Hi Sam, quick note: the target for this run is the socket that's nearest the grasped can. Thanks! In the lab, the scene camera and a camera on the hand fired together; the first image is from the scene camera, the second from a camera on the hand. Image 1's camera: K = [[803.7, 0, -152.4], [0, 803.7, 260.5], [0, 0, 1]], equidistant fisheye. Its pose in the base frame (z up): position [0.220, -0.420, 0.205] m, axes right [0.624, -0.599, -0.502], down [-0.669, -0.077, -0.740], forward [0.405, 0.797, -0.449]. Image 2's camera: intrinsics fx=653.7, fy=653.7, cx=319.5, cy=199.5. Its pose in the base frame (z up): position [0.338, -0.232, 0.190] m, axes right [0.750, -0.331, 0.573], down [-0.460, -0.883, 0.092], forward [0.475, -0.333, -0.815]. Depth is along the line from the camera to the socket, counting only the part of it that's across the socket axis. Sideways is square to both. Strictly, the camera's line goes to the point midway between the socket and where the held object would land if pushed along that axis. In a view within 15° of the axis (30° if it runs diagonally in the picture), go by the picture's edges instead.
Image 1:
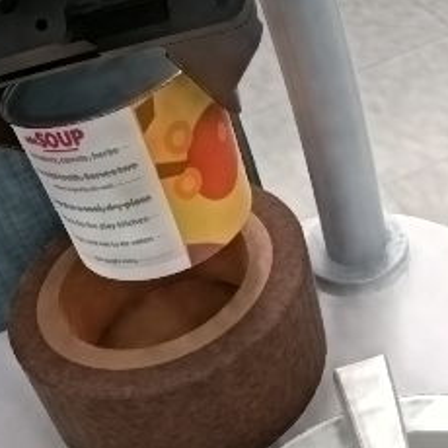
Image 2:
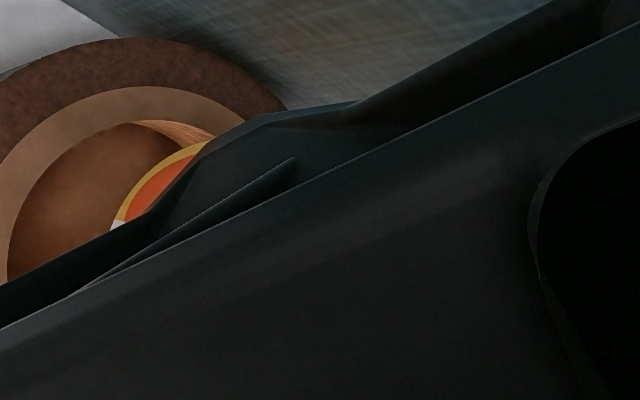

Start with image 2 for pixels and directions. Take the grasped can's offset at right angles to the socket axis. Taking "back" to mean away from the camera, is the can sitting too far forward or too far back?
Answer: too far back
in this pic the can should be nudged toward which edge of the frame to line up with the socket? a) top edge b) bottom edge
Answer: b
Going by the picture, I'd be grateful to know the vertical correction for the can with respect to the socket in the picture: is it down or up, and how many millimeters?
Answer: Down, 4.5 mm
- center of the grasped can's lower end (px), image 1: [163, 217]
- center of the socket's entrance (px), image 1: [151, 274]
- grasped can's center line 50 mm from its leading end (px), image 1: [106, 81]
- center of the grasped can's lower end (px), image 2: [230, 268]
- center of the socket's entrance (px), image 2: [158, 259]
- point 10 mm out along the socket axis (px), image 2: [174, 266]
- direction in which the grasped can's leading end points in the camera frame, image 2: [-0.58, -0.07, 0.81]
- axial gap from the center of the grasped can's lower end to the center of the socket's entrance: 1.56 cm
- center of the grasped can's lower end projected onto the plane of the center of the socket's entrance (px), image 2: [201, 256]
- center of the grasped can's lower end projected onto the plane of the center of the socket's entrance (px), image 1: [177, 254]
